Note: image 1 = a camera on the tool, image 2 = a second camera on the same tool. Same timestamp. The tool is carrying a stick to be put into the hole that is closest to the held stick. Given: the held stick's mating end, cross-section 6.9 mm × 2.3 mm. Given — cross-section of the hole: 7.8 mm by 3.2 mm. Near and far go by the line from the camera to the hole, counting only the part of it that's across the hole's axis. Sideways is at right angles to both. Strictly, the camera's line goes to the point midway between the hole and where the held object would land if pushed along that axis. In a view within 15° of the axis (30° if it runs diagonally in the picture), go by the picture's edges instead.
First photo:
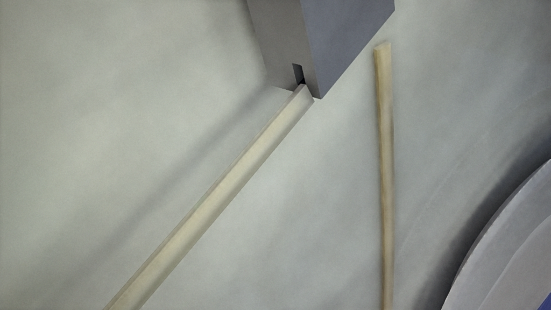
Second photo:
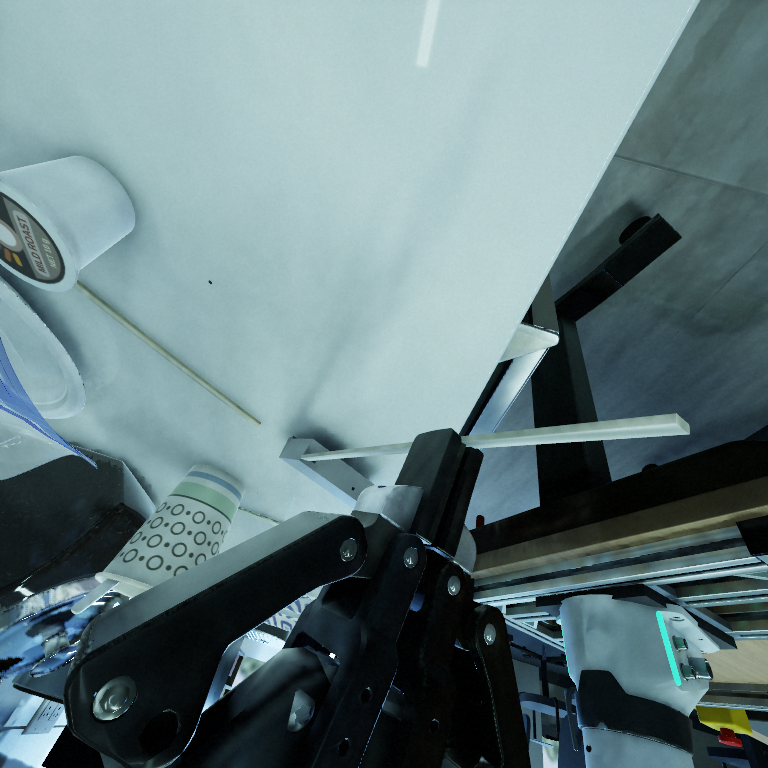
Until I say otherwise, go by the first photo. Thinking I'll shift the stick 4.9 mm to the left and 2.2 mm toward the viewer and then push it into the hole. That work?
Not yet. Tilt the stick's tail end 5° toward the viewer, pivoting on its leading end. Twist it 14° clockwise, as seen from its tail end. Then make that move, and push it straight in.
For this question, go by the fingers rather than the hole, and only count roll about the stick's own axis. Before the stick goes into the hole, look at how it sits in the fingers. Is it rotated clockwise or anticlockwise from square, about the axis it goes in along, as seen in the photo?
It's rotated anticlockwise from square.
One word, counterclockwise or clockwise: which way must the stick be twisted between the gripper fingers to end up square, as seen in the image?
clockwise
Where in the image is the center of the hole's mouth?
[299, 75]
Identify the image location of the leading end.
[307, 92]
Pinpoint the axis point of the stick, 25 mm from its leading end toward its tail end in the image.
[252, 155]
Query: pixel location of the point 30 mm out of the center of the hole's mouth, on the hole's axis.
[235, 148]
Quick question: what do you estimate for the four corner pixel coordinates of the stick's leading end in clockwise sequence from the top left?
[300, 83], [306, 84], [315, 102], [309, 101]
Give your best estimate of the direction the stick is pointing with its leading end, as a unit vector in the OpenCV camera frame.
[0.59, -0.69, 0.42]
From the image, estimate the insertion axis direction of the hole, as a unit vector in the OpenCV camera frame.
[0.55, -0.67, 0.49]
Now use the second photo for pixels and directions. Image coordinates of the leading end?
[305, 458]
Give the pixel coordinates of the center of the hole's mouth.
[311, 458]
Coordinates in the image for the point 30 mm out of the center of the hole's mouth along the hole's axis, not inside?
[329, 461]
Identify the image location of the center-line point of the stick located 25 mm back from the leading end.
[319, 456]
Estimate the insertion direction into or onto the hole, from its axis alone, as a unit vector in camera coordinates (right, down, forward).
[-0.55, 0.12, 0.83]
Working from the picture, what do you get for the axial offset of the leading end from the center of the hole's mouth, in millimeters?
1.0
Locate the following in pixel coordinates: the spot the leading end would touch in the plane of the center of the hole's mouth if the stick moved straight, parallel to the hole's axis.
[304, 458]
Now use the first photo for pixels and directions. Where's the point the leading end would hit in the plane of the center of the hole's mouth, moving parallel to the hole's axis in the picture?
[309, 90]
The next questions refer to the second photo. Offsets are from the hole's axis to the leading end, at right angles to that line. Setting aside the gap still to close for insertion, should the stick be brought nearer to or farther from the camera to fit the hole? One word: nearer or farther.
farther
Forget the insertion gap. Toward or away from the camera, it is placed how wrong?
Too much toward the camera
